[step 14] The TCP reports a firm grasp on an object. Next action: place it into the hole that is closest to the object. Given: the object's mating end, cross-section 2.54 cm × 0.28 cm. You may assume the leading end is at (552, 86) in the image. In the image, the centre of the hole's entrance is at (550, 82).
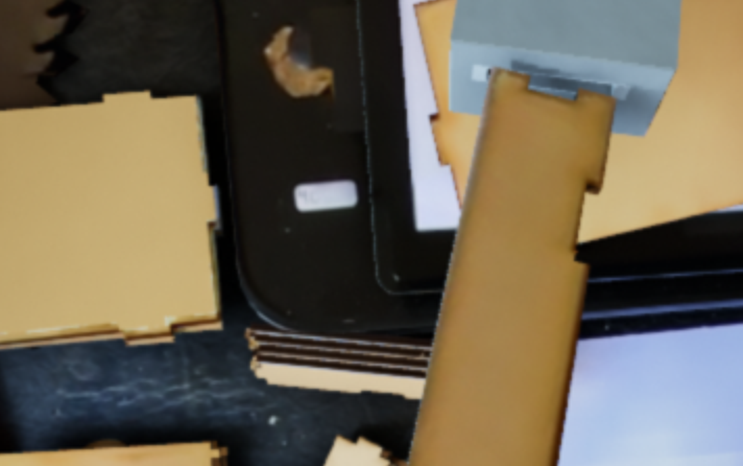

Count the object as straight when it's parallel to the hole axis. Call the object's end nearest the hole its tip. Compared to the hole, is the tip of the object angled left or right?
Right.
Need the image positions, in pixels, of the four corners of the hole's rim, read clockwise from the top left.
(487, 68), (615, 84), (611, 96), (486, 80)
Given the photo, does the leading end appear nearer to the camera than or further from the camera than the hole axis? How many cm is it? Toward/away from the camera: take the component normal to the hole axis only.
Nearer, 0.3 cm
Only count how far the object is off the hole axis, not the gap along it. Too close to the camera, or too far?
Too close.
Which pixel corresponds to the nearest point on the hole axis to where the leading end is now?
(548, 98)
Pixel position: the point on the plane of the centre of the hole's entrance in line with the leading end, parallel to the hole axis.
(554, 70)
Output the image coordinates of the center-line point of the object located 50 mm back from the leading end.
(508, 322)
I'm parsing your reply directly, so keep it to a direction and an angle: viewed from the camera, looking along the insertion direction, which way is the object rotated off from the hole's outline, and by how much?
clockwise 5.7°
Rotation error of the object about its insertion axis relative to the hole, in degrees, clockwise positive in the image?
+5.7
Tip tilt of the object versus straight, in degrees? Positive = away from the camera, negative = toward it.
-1.7°
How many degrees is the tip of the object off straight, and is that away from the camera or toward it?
1.7°, toward the camera
